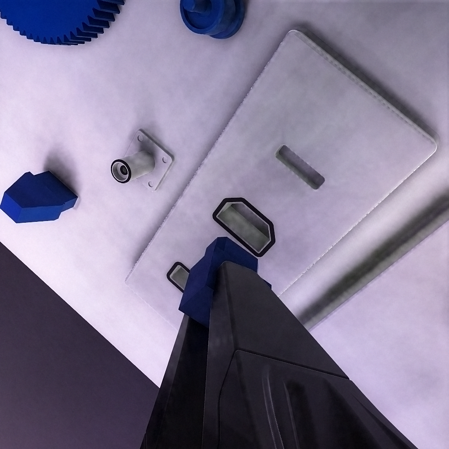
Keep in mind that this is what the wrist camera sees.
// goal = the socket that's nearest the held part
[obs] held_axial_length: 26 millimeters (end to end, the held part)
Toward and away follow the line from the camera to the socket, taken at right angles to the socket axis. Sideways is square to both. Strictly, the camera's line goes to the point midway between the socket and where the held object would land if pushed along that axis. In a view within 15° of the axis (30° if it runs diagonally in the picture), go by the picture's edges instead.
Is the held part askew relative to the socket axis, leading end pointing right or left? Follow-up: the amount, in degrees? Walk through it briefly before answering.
Leading end at [234, 255]
10 mm back along its center line: [231, 276]
If it were straight, that would be at [221, 270]
The difference has a component of 11.1 px right
At about 3.43 px/mm, that's 11.1 / 3.43 = 3.2 mm
Its back end leans asin(3.2 / 10) = 19° that way, so its leading end points left
=> left, 19°

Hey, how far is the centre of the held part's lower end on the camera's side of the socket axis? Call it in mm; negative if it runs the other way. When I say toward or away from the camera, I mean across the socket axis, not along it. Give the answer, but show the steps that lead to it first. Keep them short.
Leading end at [234, 255], socket at [246, 224]
Gap along the axis ≈ 12.0 mm
Pushed straight in, it lands at [247, 239]
Its miss has a component of 10.6 px away from the camera
Scale that way ≈ 2.52 px/mm
Offset = 10.6 / 2.52 = 4.2 mm
=> -4.2

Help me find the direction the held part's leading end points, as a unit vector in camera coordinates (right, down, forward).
[0.12, -0.55, 0.82]

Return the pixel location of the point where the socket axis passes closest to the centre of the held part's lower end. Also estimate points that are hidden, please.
[232, 238]
